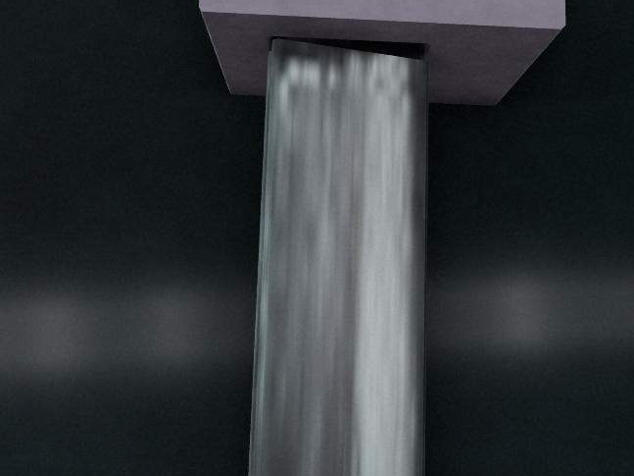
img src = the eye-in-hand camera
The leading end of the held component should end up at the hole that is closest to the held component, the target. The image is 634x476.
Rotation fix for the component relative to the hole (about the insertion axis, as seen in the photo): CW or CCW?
CCW
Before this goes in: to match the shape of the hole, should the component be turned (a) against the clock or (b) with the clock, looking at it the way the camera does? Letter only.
a
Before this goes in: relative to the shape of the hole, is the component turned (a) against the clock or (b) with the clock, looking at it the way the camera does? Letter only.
b
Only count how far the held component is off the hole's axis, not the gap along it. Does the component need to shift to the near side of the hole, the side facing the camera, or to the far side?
far
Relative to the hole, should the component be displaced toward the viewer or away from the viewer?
Away from the viewer
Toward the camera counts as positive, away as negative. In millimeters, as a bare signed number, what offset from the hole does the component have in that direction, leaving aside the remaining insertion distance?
4
